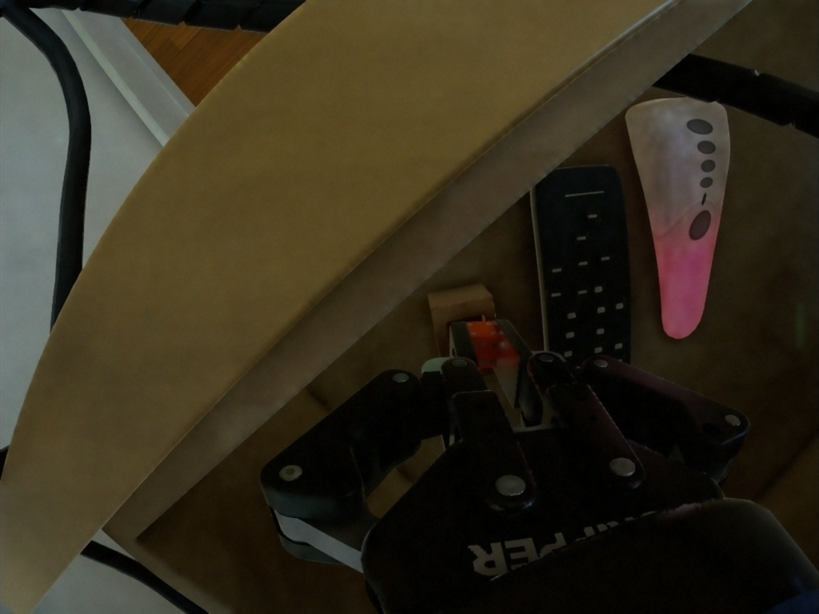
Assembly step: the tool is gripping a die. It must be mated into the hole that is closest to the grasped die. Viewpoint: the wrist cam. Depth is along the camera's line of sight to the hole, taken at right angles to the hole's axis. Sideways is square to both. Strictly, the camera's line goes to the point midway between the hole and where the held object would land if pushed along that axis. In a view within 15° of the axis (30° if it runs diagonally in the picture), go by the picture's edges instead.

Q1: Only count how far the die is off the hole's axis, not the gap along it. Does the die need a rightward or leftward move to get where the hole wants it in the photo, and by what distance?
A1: Leftward, 3.5 mm
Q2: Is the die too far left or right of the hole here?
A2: right
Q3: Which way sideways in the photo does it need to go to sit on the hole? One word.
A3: left
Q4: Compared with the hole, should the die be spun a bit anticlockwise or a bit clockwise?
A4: anticlockwise
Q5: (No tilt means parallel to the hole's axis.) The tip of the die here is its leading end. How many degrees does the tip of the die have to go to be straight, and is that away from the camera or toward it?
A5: 9°, away from the camera
